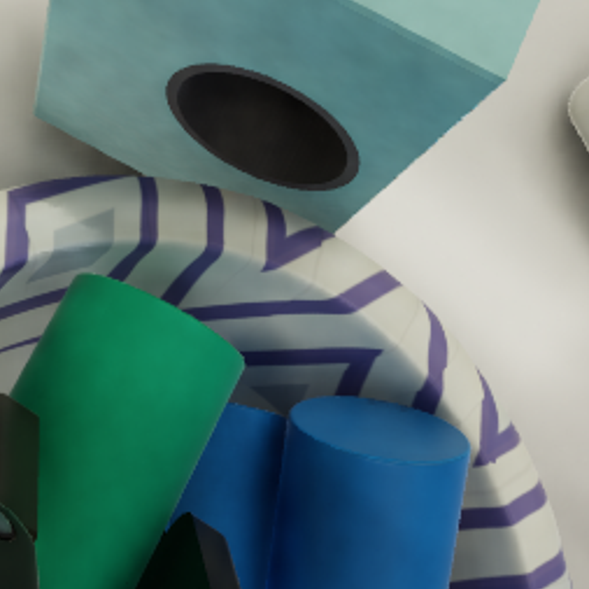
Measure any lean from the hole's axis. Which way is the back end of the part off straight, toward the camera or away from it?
Away from the camera, by 4.8°.

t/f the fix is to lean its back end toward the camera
true

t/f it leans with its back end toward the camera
false
